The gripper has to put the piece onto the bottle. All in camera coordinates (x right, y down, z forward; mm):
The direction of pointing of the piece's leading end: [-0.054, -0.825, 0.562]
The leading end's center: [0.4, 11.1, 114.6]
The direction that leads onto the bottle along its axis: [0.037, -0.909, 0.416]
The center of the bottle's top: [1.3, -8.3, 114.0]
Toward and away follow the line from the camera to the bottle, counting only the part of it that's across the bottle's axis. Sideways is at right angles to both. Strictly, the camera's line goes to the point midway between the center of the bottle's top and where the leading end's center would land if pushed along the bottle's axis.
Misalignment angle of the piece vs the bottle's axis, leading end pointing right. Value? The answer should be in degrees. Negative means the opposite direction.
-5

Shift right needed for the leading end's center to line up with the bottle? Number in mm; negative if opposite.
+0.1

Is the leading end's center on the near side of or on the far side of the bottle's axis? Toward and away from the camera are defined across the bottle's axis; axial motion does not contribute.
far side

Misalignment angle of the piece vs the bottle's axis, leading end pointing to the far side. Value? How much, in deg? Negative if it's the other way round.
+10
